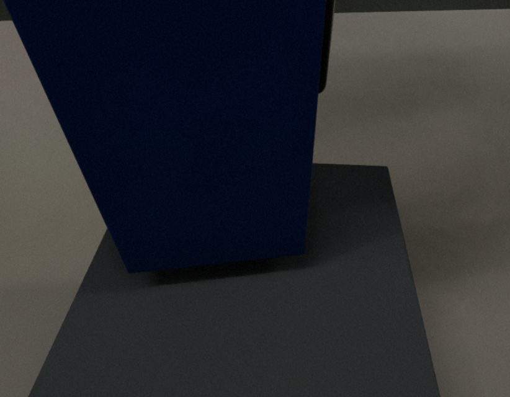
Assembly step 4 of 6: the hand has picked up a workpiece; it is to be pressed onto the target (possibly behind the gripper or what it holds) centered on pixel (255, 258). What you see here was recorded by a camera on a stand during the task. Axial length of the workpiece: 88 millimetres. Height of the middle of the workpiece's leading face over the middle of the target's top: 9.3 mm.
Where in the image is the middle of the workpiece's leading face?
[217, 202]

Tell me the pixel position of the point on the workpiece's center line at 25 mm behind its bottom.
[207, 132]

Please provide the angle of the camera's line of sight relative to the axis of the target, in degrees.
38

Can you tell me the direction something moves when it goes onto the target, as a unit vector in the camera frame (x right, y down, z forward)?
[-0.07, 0.72, 0.69]

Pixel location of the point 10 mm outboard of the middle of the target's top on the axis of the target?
[254, 235]

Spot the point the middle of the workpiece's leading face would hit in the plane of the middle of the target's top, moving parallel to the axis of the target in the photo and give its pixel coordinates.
[220, 223]

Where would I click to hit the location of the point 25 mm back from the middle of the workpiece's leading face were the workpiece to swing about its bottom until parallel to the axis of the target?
[207, 130]

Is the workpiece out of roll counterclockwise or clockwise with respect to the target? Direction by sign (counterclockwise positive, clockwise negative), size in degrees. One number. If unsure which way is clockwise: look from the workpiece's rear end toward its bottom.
10

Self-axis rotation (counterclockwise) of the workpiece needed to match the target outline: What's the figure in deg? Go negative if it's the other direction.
-10

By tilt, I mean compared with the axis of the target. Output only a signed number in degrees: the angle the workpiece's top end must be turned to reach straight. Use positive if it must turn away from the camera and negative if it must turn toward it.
2

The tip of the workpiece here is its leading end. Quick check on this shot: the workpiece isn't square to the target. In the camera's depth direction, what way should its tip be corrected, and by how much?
Toward the camera, 2°

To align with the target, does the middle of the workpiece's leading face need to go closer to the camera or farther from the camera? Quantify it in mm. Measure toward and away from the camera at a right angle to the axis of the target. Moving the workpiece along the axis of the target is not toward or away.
15.3 mm closer

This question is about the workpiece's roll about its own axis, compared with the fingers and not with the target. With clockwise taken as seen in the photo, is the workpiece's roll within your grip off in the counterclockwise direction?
Yes

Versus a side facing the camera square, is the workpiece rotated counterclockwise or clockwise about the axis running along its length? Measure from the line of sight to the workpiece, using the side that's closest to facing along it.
clockwise
